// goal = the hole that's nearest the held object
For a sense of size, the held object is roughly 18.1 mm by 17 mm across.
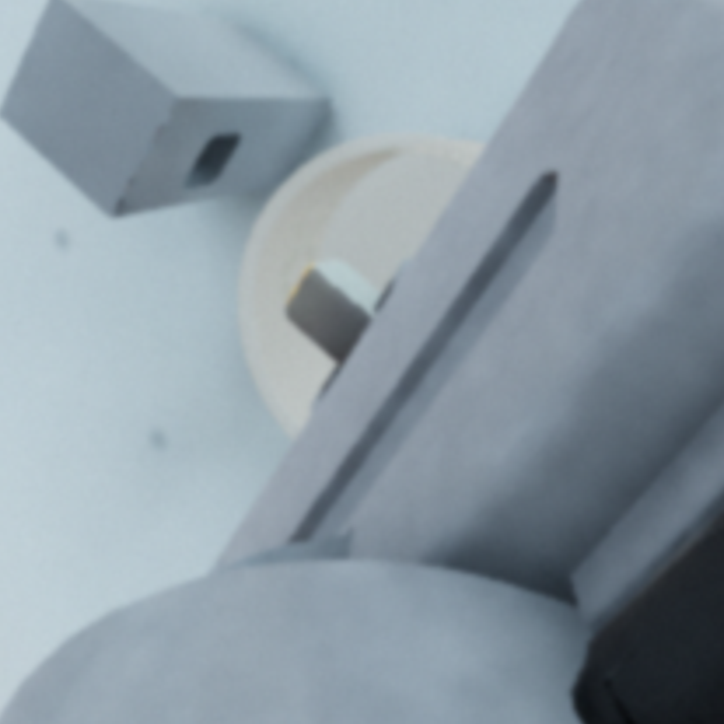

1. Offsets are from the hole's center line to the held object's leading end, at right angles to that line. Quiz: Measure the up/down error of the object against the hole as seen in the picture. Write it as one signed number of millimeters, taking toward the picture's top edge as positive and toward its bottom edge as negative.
-8.1 mm

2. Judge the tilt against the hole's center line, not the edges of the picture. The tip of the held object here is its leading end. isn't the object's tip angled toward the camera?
no

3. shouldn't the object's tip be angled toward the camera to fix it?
yes

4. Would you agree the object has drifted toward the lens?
Yes

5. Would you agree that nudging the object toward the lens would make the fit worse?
Yes

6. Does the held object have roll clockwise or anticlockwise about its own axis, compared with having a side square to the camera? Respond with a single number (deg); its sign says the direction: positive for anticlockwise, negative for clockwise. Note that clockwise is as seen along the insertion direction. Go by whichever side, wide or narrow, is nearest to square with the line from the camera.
26
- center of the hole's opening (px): (212,161)
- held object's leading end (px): (307,283)
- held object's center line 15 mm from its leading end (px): (348,318)
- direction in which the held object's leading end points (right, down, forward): [-0.73, -0.60, 0.34]
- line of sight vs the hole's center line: 66°
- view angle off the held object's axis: 70°
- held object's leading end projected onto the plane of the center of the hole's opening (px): (182,173)
